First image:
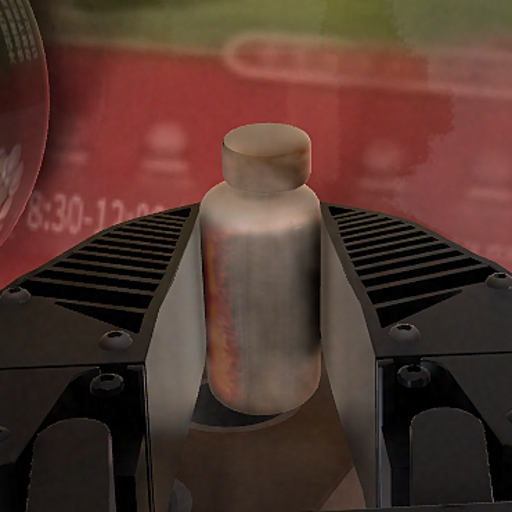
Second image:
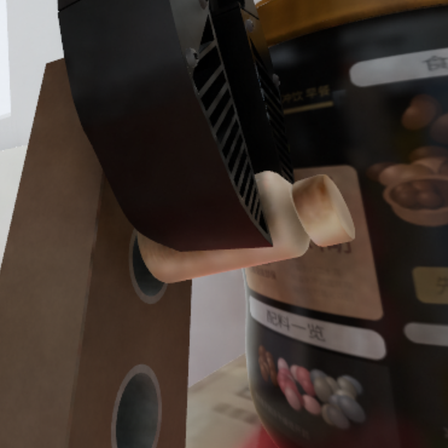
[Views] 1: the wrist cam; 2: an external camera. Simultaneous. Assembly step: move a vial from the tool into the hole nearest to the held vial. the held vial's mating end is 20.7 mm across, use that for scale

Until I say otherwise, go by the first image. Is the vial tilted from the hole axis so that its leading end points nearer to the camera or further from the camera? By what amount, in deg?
further, 14°

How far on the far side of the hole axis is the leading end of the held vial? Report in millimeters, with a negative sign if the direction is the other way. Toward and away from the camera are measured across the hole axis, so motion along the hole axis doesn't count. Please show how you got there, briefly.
The first image: leading end at [264, 383], hole at [233, 401]
The second image: leading end at [156, 246], hole at [151, 258]
Let g be the gap along the axis, d the offset away from the first image's camera, and s the offset to the right in the first image
s ≈ 5.7 mm
In the first image it looks 3.0 mm out along the axis: 0.92 g + 0.4 d - 0.01 s = 3.0
In the second image it looks -3.3 mm across the axis (down is positive): 0.96 d + 0.29 s = -3.3
Solving: g = 5.6 mm, d = -5.2 mm
Final answer: -5.2

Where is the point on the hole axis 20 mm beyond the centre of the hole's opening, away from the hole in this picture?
[231, 299]

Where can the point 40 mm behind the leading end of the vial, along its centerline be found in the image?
[260, 186]

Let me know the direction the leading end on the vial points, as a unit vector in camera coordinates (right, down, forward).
[0.00, 0.93, 0.37]

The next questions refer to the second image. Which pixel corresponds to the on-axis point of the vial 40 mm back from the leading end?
[298, 209]

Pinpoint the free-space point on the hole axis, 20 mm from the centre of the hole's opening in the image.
[215, 262]

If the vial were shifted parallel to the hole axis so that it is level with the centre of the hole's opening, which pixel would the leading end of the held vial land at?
[139, 245]

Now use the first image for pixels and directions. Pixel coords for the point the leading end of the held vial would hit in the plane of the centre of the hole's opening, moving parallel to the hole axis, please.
[264, 412]
